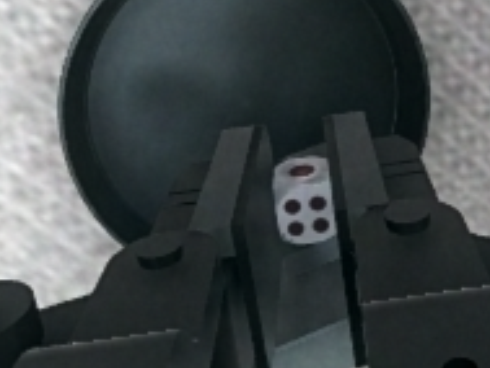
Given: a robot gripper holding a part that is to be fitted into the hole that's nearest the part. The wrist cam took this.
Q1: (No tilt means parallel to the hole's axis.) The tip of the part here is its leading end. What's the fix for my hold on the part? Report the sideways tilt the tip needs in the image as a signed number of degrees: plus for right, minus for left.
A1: 8°

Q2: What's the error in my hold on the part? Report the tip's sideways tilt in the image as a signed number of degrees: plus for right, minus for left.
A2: -8°

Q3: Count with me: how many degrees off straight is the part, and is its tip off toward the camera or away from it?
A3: 9 degrees, toward the camera.

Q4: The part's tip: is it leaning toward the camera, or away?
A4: toward

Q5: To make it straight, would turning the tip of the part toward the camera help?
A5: No

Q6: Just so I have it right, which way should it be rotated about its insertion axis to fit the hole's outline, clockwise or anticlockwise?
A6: Anticlockwise

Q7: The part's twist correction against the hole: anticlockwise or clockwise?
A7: The twist correction is anticlockwise.

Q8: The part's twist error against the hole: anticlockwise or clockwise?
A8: The twist error is clockwise.
